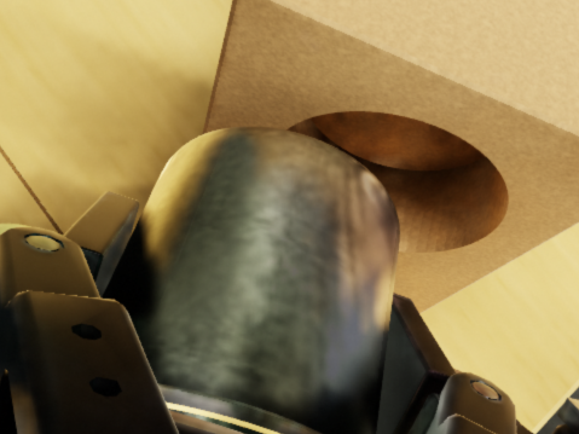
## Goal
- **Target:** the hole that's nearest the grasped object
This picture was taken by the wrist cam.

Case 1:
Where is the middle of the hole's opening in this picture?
(382, 193)
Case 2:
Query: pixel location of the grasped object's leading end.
(281, 211)
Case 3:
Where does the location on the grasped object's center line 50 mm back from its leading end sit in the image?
(222, 411)
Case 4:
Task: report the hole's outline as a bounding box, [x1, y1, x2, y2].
[267, 111, 507, 252]
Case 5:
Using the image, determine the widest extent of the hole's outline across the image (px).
245 px
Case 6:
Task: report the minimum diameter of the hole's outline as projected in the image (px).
134 px
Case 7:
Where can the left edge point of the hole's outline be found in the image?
(265, 160)
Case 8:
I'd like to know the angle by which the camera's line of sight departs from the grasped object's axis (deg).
53°
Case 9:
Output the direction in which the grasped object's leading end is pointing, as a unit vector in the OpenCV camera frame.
[0.20, -0.82, 0.53]
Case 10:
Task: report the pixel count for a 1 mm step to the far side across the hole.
2.2
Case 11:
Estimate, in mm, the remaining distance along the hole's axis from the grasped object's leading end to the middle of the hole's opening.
13.4 mm
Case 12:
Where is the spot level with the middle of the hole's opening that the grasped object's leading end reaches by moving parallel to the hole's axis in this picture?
(296, 165)
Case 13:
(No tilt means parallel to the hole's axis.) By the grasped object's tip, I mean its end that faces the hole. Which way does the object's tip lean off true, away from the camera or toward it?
Away
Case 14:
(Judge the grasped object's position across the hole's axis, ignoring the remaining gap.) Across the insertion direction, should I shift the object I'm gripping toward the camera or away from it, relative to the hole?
I should shift it away from the camera.
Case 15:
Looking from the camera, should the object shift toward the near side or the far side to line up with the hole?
Far side
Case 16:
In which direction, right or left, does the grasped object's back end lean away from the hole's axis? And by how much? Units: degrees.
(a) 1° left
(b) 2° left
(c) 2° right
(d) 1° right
c
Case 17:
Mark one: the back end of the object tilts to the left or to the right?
right
